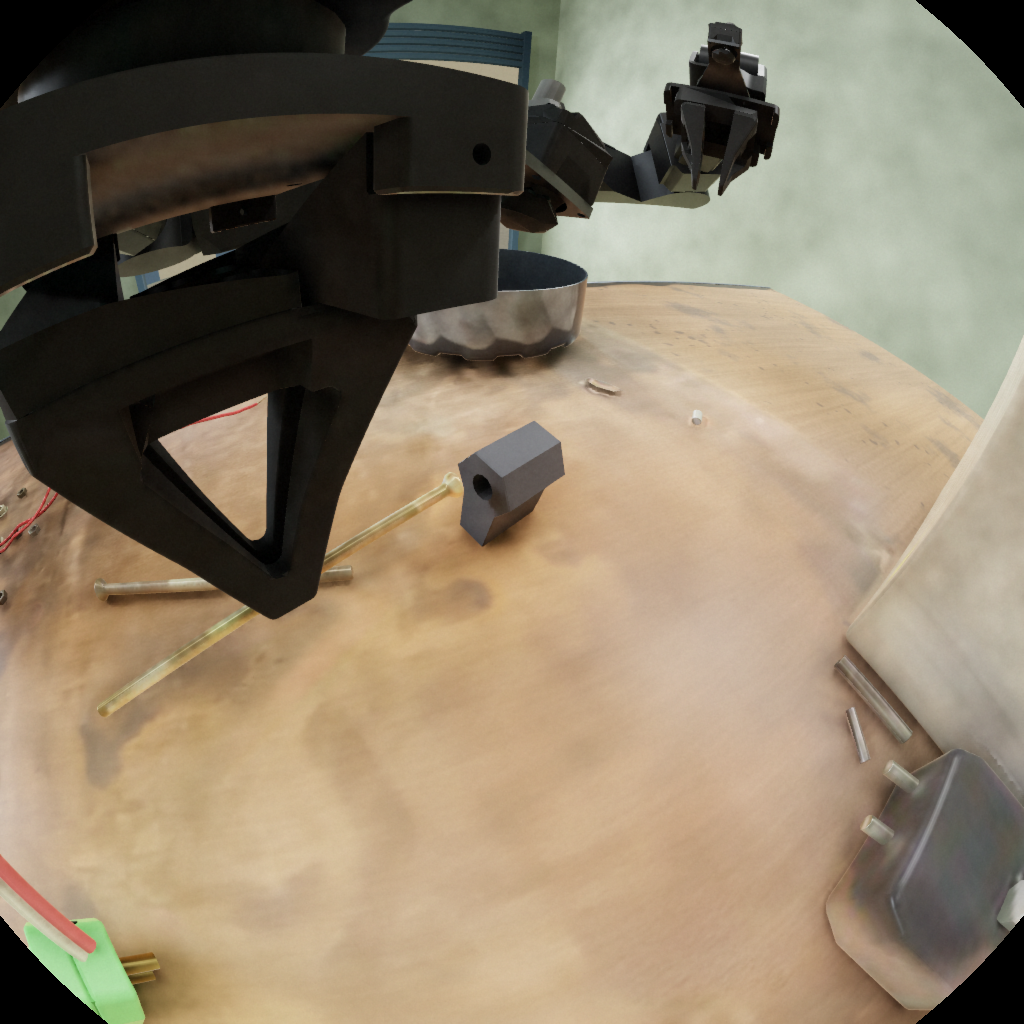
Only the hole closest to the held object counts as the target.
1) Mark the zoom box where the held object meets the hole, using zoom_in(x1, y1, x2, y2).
zoom_in(360, 400, 520, 560)
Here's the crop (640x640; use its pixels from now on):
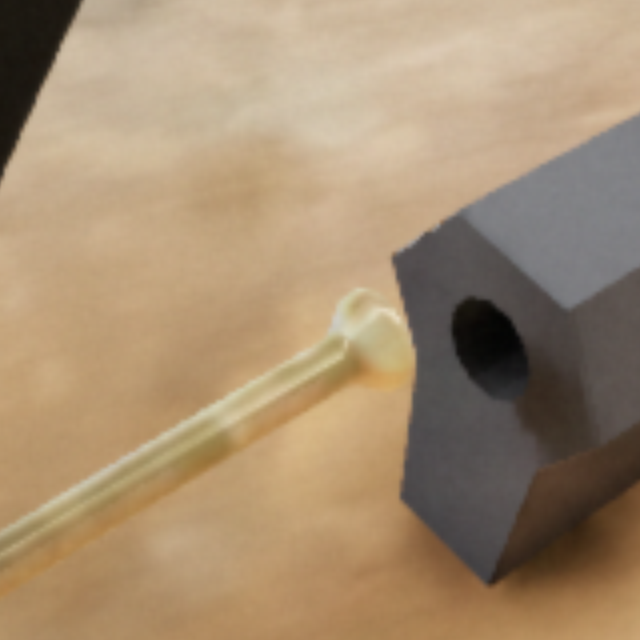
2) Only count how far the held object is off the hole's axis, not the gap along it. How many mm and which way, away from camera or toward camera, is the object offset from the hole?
3.4 mm toward the camera.
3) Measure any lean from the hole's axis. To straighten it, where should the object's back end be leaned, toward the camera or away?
It should be leaned toward the camera.
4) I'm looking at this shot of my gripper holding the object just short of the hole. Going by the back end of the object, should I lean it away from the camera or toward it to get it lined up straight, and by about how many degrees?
Toward the camera, 3°
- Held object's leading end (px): (385, 334)
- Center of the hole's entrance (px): (489, 350)
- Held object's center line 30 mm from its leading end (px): (54, 532)
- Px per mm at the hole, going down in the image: 12.4
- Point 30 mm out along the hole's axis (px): (190, 535)
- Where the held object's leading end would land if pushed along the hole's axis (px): (475, 281)
